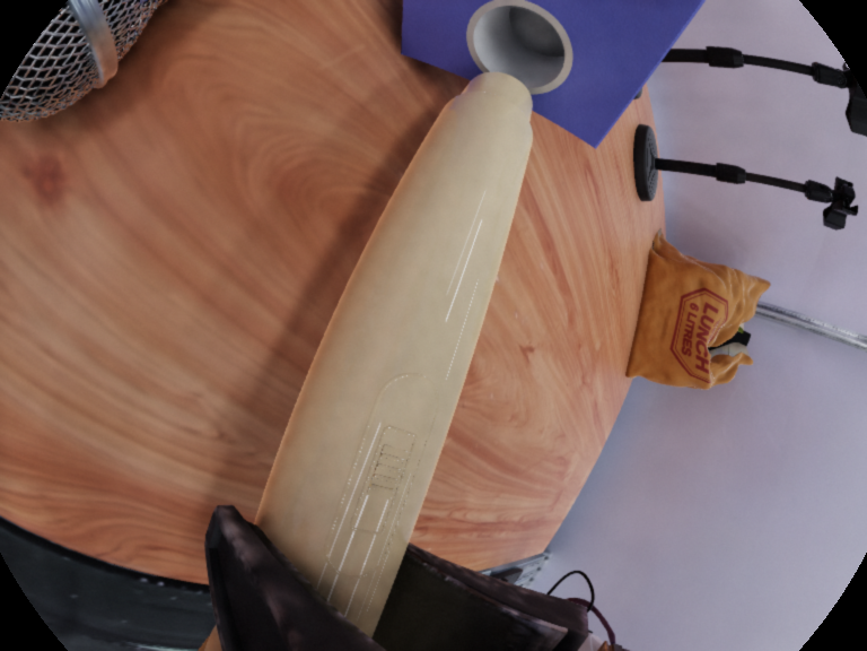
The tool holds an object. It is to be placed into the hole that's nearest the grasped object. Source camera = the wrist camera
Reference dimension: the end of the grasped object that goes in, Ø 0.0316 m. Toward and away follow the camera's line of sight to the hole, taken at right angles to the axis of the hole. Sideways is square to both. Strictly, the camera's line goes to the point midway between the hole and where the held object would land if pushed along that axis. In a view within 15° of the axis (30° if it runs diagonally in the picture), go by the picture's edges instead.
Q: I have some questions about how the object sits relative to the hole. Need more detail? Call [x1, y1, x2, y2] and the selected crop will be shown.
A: [270, 0, 750, 480]
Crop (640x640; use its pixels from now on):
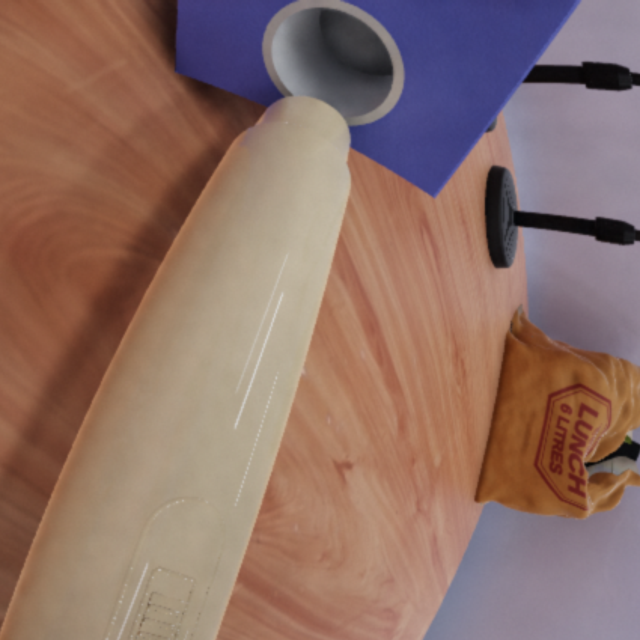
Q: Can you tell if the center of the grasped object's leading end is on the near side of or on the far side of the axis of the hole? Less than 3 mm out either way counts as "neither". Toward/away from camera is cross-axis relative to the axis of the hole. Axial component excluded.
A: far side
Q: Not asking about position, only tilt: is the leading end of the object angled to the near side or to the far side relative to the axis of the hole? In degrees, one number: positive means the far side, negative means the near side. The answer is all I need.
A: 6.9
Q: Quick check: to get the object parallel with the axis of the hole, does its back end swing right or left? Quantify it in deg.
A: left, 9.4 degrees
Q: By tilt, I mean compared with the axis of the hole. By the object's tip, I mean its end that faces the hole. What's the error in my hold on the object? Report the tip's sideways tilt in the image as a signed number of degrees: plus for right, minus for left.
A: -9.4°
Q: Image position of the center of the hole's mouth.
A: [330, 64]
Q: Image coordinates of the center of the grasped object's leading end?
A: [306, 131]
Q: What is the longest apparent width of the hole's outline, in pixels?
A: 129 px
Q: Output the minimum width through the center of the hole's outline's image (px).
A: 100 px
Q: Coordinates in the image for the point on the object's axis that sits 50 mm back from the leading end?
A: [254, 254]
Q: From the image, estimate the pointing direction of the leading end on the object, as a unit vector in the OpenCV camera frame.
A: [0.33, -0.90, 0.27]
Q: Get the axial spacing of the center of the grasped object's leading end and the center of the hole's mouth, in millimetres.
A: 3.5 mm
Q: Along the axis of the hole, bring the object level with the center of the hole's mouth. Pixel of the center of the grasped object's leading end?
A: [311, 126]
